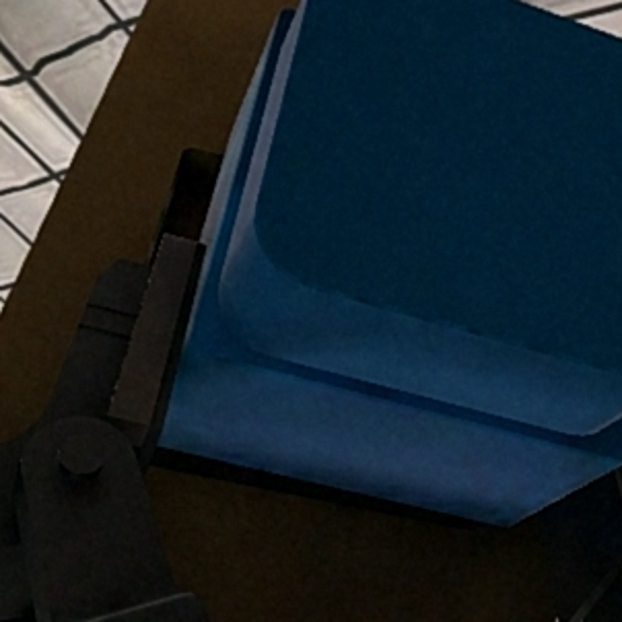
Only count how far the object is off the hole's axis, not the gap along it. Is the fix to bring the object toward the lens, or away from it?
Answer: Away from the lens, 0.8 mm.
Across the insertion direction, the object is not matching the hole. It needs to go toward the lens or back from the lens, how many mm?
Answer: Back from the lens, 0.8 mm.
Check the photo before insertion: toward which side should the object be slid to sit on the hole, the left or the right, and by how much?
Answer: The left, 7.0 mm
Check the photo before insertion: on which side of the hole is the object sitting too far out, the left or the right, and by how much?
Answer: The right, 7.0 mm
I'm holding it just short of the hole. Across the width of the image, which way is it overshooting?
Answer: To the right.
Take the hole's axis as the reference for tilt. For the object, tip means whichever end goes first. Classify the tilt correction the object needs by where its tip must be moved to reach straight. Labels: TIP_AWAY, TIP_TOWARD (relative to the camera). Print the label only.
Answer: TIP_TOWARD
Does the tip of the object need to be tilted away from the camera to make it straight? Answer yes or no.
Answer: no
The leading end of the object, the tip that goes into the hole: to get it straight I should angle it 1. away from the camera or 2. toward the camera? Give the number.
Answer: 2
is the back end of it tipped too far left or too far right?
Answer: right
